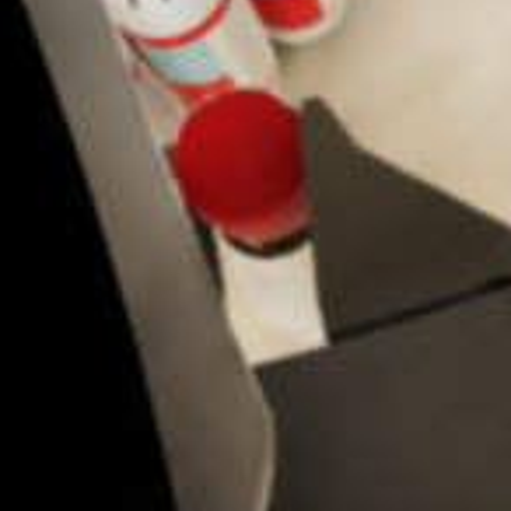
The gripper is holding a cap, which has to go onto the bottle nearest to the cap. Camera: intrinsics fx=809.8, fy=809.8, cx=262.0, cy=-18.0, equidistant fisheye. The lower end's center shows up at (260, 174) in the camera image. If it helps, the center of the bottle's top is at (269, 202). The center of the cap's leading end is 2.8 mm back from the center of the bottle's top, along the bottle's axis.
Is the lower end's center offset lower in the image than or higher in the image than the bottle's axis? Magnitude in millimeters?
Higher, 4.6 mm
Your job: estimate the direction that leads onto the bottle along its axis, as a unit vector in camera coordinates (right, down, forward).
[0.22, 0.49, 0.84]
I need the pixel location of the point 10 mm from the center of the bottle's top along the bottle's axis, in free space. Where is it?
(256, 188)
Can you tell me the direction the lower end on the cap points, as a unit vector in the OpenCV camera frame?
[0.28, 0.47, 0.84]
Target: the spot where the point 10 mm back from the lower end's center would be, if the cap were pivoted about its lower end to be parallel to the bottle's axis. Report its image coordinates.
(247, 158)
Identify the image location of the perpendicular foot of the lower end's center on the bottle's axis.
(265, 198)
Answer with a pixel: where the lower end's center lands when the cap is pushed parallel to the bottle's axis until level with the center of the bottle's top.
(263, 178)
